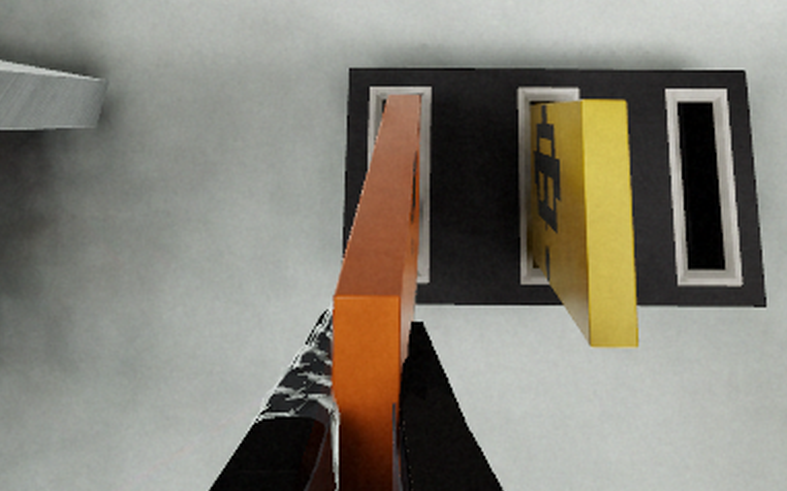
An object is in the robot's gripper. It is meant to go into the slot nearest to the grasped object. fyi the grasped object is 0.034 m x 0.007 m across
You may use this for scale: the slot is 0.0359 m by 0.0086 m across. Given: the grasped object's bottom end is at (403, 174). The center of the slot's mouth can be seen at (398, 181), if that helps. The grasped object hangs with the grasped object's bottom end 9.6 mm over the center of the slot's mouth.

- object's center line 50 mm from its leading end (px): (389, 279)
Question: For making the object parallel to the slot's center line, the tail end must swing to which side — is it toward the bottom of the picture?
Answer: no
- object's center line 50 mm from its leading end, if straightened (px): (388, 197)
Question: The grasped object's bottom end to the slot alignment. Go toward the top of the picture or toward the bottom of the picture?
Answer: down
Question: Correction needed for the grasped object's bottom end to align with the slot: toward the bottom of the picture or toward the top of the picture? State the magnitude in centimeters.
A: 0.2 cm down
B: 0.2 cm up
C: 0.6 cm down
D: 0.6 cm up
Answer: A
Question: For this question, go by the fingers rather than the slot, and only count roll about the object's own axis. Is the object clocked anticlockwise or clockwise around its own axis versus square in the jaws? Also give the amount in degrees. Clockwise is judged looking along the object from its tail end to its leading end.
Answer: clockwise, 1.1 deg
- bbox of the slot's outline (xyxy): [372, 94, 423, 274]
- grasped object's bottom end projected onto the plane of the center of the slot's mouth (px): (405, 171)
